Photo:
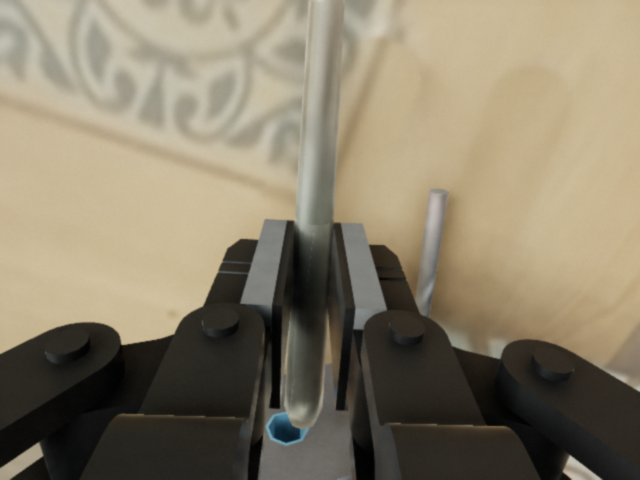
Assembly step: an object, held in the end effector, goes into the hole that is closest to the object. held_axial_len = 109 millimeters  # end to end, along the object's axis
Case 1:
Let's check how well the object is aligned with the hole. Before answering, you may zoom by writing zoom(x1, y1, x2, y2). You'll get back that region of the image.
zoom(170, 240, 410, 480)
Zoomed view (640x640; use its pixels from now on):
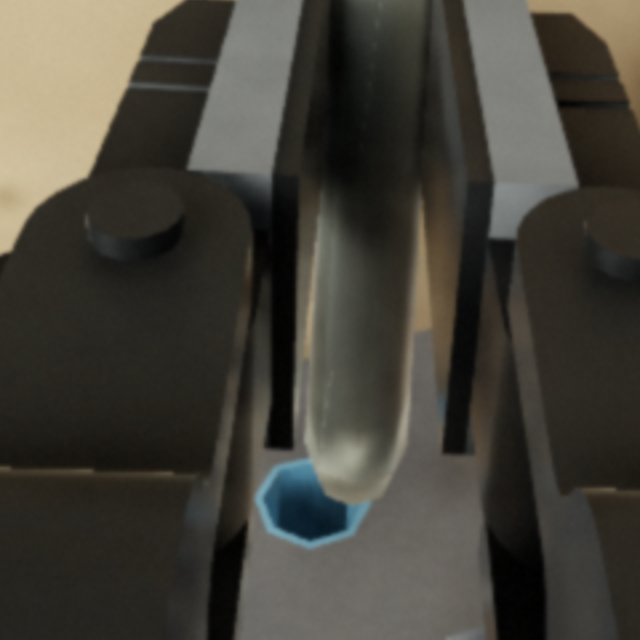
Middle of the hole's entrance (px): (313, 499)
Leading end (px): (354, 475)
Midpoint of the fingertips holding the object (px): (377, 86)
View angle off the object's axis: 44°
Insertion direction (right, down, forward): [-0.07, 0.91, 0.41]
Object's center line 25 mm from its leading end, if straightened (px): (367, 282)
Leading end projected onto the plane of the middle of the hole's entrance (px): (350, 534)
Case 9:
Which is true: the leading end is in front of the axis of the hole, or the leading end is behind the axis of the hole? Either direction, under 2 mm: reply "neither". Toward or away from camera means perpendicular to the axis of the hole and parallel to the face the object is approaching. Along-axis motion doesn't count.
In front
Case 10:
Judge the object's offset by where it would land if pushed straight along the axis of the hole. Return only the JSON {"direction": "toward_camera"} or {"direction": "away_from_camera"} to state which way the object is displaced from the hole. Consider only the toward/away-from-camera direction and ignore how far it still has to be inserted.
{"direction": "toward_camera"}
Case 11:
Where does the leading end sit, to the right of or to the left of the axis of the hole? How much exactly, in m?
Right, 0.0043 m
